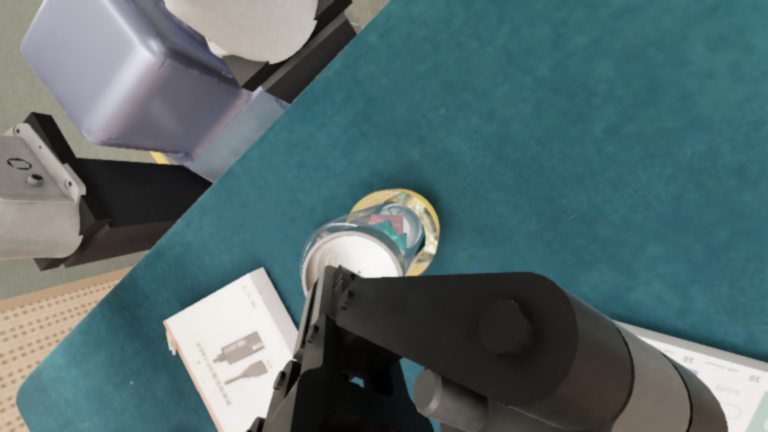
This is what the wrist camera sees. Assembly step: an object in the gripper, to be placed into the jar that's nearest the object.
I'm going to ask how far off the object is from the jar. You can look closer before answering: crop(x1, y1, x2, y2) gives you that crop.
crop(260, 130, 510, 380)
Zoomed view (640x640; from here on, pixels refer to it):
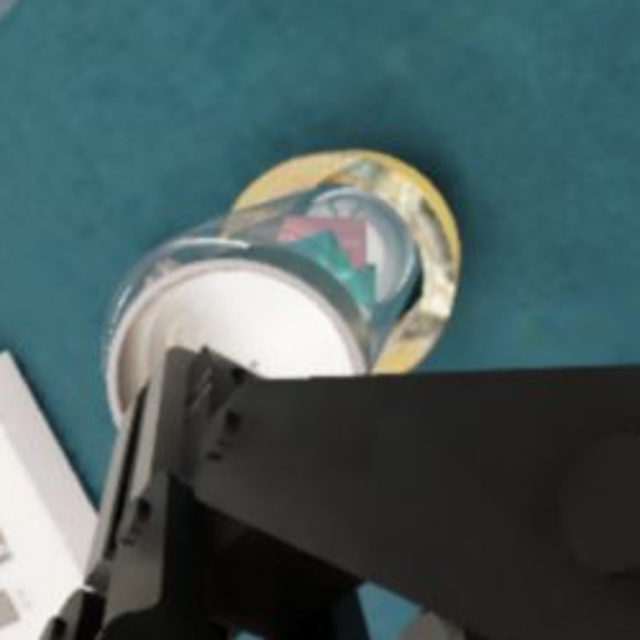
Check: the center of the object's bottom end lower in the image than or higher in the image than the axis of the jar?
higher
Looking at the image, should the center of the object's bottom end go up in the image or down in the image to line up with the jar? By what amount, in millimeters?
6 mm down
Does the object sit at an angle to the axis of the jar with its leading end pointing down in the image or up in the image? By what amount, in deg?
2° up
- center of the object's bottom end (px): [262, 353]
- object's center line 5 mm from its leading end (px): [256, 361]
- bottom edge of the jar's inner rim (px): [219, 473]
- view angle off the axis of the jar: 27°
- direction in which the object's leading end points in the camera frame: [0.17, -0.15, 0.97]
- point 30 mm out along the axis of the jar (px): [161, 409]
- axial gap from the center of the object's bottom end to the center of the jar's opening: 10 mm
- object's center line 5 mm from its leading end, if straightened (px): [255, 360]
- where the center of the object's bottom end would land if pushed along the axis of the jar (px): [275, 340]
